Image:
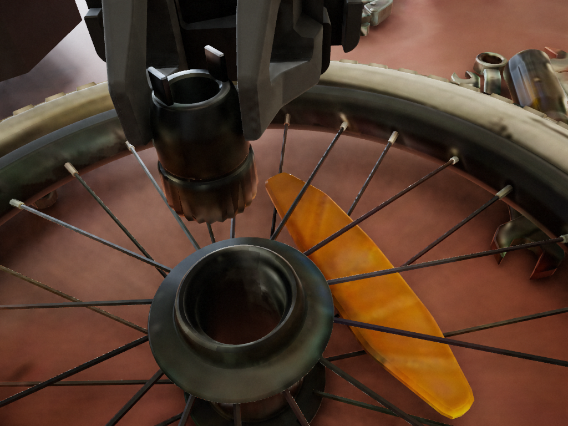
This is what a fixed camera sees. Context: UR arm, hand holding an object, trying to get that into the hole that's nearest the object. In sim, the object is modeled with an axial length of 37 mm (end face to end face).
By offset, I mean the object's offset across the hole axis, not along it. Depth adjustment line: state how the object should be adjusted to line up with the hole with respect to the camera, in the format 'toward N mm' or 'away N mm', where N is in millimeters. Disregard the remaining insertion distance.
toward 8.9 mm
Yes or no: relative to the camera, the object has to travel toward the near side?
Yes
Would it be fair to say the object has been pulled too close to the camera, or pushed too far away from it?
pushed
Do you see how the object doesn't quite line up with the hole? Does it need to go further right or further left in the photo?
It needs to go further right.
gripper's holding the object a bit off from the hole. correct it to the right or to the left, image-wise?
to the right
